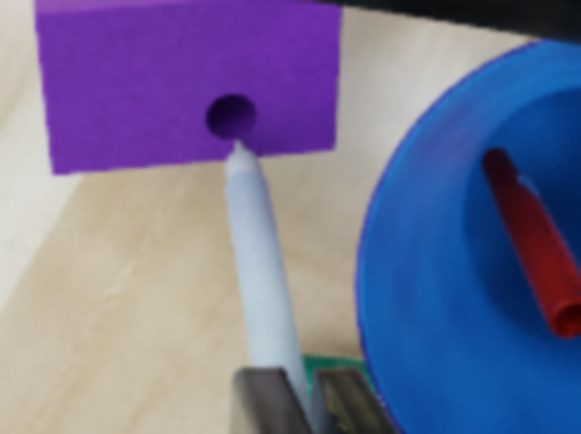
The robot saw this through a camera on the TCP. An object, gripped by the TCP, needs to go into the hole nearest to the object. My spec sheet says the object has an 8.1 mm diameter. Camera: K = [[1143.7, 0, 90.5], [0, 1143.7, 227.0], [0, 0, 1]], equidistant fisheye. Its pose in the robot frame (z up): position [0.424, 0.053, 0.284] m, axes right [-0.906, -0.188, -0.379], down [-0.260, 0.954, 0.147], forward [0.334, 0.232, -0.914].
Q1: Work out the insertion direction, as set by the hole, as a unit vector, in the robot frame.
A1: [0.47, -0.37, -0.80]

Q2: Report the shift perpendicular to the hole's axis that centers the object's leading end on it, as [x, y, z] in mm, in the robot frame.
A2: [1.4, -3.9, 2.6]

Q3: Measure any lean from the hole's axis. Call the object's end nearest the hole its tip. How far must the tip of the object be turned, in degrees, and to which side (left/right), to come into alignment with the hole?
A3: 4 degrees, left

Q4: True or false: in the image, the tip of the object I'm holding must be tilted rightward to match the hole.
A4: False

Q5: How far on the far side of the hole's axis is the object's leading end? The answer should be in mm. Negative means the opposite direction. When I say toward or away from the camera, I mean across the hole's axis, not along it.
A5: +4.9

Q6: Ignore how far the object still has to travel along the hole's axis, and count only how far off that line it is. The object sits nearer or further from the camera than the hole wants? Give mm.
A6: Further, 4.9 mm.

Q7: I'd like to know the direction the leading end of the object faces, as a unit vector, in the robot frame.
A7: [0.43, -0.46, -0.77]

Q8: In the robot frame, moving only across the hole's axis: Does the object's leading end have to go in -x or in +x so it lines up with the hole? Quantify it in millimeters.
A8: +x, 1.4 mm

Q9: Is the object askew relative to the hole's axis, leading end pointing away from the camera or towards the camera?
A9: towards

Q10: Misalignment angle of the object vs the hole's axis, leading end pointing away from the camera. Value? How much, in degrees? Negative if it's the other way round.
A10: -5

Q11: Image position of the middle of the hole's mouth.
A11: (231, 117)

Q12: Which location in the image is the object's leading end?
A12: (238, 140)

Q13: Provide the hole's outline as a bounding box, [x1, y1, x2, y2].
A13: [205, 94, 256, 139]

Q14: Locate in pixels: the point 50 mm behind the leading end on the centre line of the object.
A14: (271, 330)

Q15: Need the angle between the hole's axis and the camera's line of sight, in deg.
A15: 32°

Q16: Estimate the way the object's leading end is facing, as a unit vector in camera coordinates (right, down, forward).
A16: [-0.01, -0.67, 0.74]

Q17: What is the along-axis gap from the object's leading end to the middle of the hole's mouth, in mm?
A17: 1.2 mm

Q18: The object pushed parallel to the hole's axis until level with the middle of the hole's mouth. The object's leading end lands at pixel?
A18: (237, 137)
